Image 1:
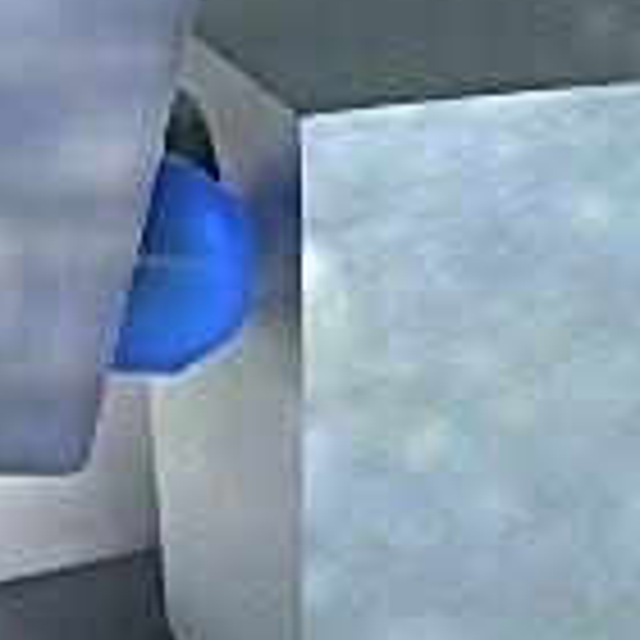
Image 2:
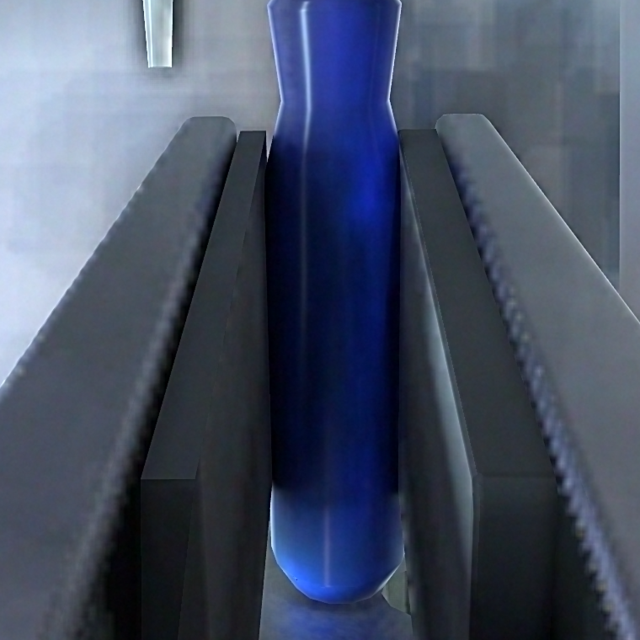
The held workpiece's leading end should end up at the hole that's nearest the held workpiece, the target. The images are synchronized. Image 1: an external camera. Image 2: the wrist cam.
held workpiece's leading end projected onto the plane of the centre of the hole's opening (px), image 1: [249, 265]
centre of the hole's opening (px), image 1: [193, 190]
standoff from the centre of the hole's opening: 1.3 mm
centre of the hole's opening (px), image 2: [455, 592]
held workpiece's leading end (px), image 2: [339, 575]
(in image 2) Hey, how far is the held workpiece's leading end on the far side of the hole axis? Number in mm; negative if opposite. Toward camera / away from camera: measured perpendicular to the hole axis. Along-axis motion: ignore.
0.0
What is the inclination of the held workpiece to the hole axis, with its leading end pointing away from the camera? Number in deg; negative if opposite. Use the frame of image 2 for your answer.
13
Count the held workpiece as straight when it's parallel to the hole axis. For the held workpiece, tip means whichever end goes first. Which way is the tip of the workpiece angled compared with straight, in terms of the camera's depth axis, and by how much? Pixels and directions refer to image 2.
Away from the camera, 13°
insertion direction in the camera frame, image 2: [0.02, 1.00, 0.08]
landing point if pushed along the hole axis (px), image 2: [339, 591]
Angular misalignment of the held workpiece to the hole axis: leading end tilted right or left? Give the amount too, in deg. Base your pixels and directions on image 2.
left, 1 degree
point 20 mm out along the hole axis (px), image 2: [454, 359]
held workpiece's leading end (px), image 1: [225, 269]
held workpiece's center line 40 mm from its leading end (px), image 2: [336, 114]
